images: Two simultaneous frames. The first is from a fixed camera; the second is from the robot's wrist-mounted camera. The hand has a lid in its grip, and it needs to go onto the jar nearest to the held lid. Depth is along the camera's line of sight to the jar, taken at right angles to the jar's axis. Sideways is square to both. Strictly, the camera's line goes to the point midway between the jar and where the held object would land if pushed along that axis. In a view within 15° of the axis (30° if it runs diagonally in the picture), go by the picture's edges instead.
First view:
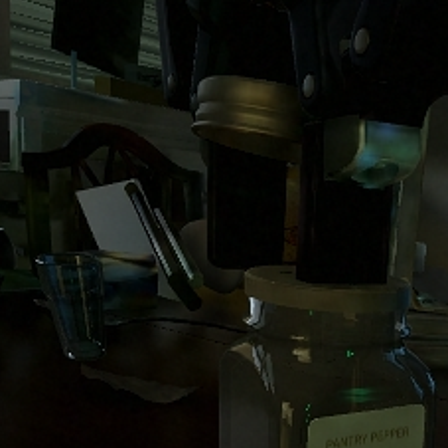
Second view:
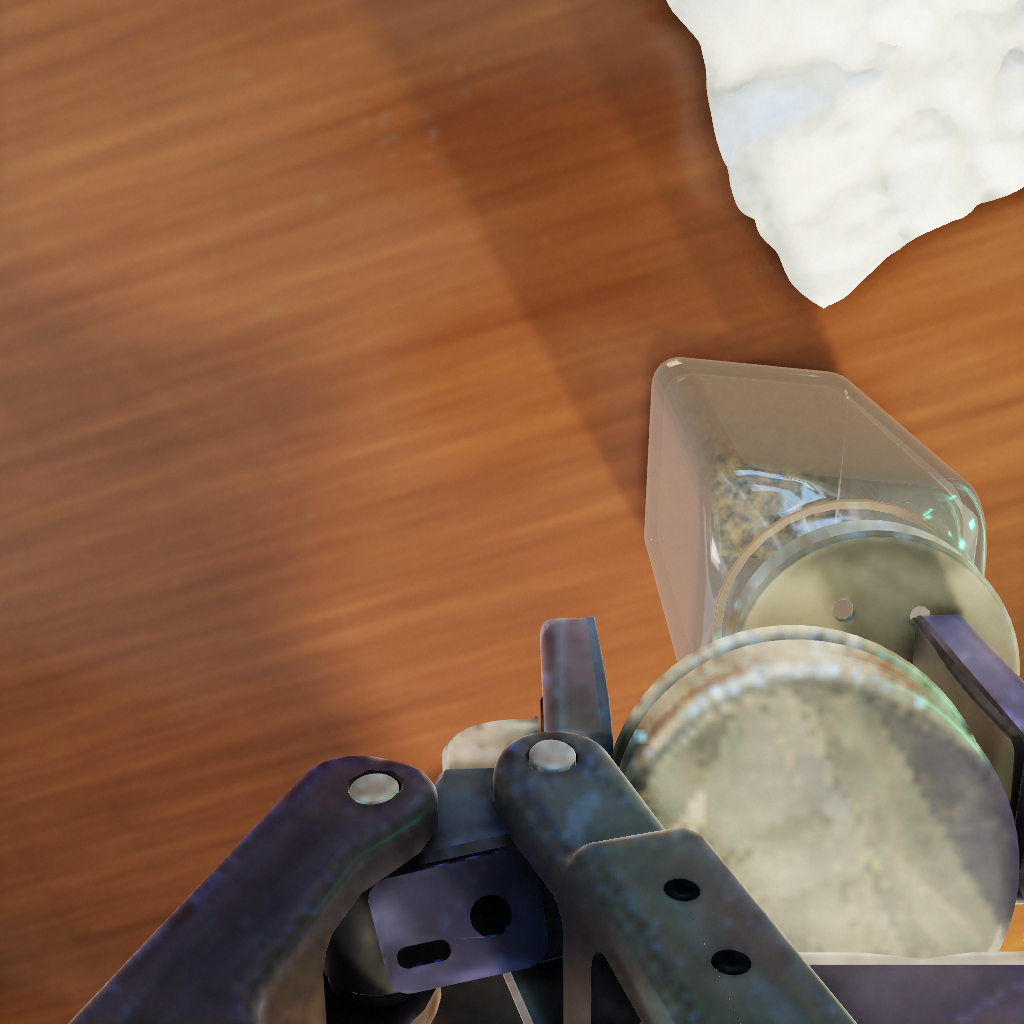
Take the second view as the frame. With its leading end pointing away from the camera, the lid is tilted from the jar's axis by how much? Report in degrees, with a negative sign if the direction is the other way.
+6
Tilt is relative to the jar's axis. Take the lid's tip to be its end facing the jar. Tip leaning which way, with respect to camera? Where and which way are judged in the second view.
Away from the camera.
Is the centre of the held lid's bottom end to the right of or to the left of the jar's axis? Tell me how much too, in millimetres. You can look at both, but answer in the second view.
17.2 mm left
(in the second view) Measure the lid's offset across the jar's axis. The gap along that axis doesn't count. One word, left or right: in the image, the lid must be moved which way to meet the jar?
right
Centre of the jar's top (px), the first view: (328, 275)
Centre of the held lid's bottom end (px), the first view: (284, 153)
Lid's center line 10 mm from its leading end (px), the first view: (291, 112)
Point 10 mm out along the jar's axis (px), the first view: (331, 234)
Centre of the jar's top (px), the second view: (873, 679)
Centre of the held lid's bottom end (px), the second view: (797, 819)
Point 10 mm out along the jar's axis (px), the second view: (897, 711)
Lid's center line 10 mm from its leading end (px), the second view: (819, 858)
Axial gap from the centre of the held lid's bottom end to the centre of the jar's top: 28.4 mm
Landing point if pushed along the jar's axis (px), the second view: (748, 710)
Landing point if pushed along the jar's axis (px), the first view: (277, 265)
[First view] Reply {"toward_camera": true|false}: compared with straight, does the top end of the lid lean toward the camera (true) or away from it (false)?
{"toward_camera": false}
